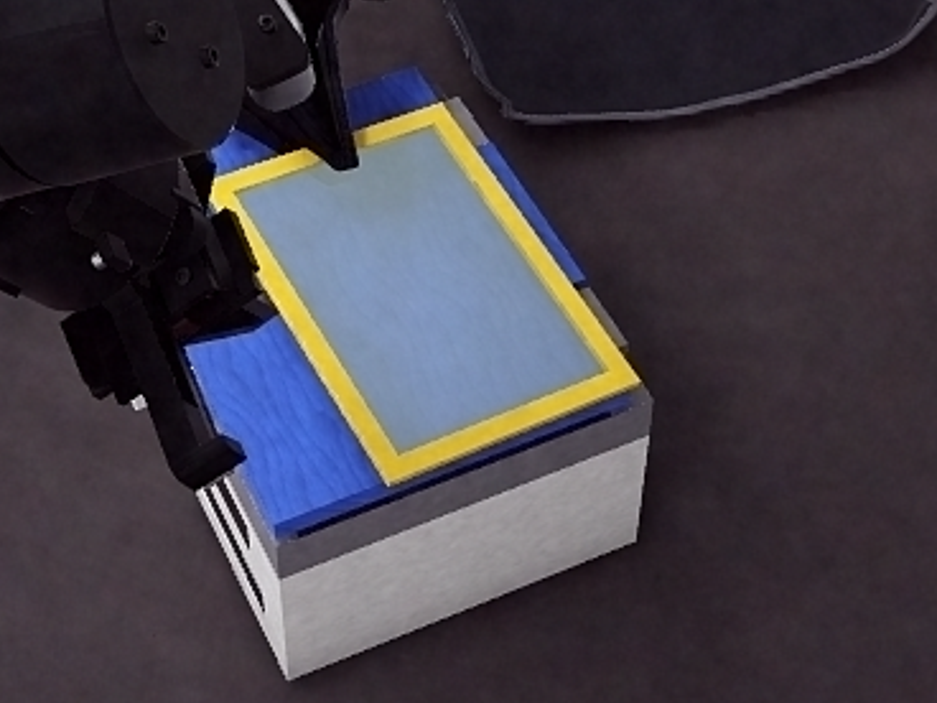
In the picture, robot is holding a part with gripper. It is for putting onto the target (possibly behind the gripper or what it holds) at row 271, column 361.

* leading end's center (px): (415, 284)
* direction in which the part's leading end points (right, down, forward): [-0.11, 0.62, 0.77]
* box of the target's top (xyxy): [94, 57, 655, 526]
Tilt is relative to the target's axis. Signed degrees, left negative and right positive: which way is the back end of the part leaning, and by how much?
+11°
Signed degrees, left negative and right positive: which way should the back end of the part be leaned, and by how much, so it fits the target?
-11°
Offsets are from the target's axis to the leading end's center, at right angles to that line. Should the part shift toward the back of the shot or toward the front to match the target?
Toward the back
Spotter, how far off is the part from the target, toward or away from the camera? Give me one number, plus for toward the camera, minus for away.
+21 mm
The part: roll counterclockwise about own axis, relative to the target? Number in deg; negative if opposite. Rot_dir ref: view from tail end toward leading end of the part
5
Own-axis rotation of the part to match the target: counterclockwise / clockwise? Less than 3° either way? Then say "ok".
clockwise
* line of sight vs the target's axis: 39°
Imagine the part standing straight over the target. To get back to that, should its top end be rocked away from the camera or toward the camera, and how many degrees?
Away from the camera, 3 degrees.
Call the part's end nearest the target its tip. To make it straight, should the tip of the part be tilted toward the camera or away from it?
The tip should be tilted 3° toward the camera.
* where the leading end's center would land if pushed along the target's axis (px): (416, 314)
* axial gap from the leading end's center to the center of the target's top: 18 mm
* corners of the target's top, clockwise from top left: (94, 175), (434, 57), (655, 378), (273, 526)
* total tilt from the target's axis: 11°
